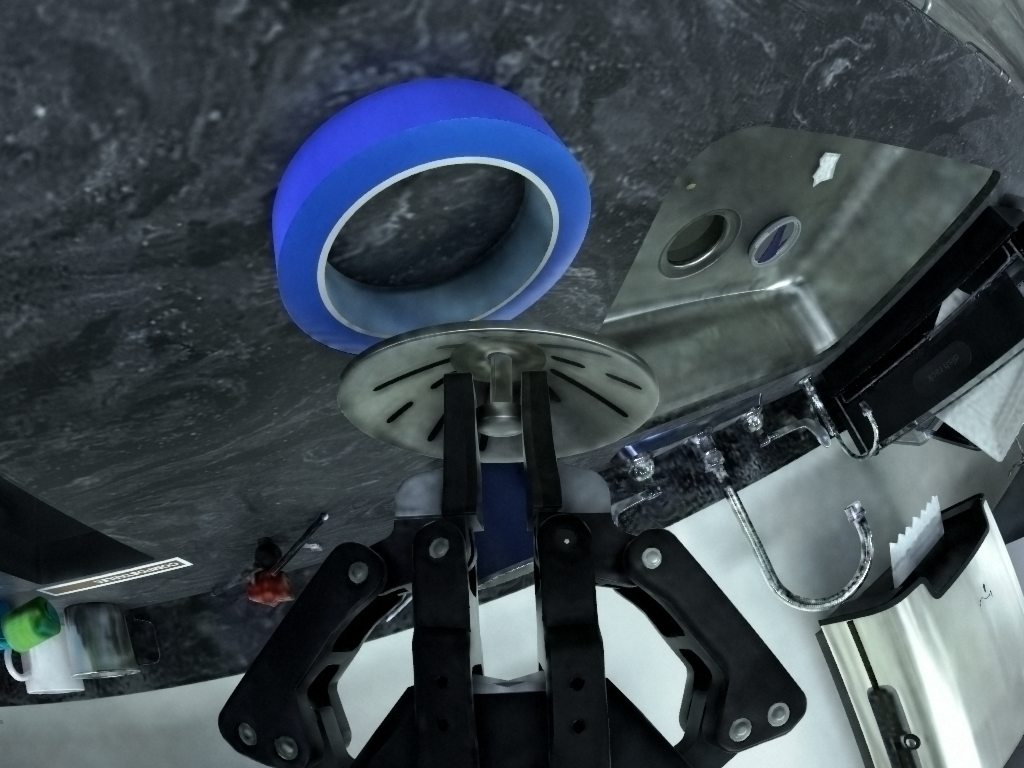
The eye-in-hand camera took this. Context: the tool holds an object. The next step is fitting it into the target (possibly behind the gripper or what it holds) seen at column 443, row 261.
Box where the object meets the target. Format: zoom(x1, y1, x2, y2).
zoom(230, 20, 670, 460)
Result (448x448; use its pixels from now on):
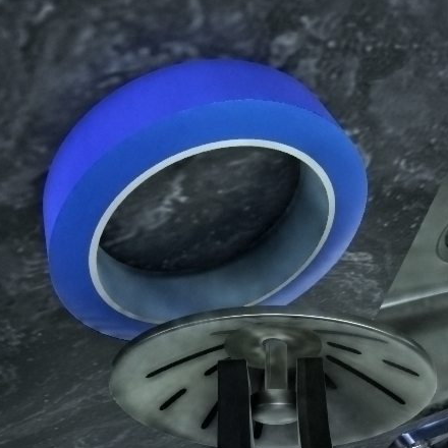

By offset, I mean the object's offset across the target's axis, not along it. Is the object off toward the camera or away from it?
away

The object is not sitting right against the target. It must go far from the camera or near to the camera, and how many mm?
Near to the camera, by 0.8 mm.

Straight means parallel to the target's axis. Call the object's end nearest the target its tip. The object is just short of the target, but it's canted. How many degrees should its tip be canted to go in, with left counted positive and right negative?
+20.6°

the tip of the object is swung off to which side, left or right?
right

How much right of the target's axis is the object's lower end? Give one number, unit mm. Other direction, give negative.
+3.5

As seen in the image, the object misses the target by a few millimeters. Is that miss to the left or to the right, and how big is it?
To the right, 3.5 mm

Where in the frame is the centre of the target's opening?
(217, 245)

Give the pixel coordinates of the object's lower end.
(272, 342)

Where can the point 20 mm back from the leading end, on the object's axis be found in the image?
(272, 409)

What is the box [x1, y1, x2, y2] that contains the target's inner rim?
[95, 145, 328, 321]

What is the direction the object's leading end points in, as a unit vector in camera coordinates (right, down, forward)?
[-0.02, -0.90, 0.44]

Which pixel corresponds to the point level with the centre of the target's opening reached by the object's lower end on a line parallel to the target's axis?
(228, 242)

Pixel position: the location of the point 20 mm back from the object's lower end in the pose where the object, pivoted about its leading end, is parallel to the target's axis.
(300, 404)
